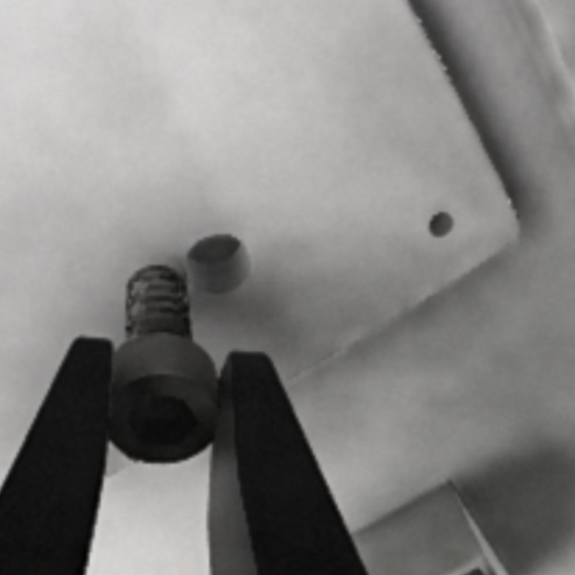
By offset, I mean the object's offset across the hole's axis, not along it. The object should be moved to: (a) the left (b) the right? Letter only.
b
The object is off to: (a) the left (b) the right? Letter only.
a
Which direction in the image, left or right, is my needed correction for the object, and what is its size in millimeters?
Right, 8.8 mm
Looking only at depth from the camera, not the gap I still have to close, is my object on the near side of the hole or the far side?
It's on the far side.
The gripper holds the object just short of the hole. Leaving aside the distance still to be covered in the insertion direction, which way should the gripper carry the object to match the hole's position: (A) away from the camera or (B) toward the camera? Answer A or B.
B
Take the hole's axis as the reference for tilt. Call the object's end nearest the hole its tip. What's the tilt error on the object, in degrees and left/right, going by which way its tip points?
1.6° right
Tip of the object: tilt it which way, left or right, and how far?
1.6° to the left
